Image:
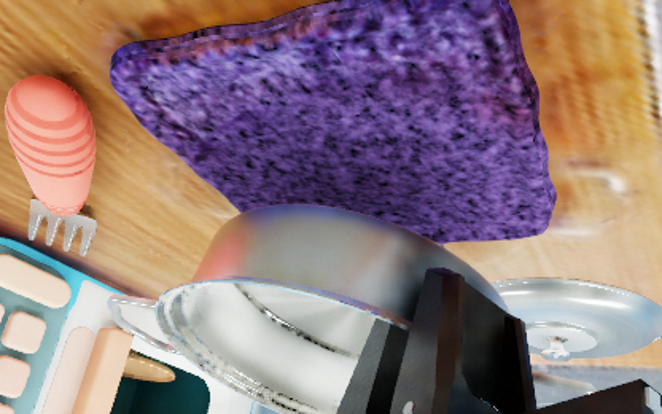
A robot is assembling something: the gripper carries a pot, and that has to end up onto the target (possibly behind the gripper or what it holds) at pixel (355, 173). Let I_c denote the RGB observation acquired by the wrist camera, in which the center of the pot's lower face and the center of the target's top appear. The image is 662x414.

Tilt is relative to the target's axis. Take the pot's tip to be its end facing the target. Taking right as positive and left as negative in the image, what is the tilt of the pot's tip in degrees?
8°

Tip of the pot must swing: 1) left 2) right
1

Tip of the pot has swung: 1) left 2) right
2

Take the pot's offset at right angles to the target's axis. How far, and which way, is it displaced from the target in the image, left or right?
10 mm right

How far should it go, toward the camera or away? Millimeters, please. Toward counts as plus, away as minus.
+9 mm

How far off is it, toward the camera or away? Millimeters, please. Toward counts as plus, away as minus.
-9 mm

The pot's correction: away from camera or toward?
Toward the camera.

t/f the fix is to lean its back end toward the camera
false

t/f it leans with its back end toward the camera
true

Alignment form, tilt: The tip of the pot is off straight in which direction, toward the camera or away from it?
The tip is off straight by 6° away from the camera.
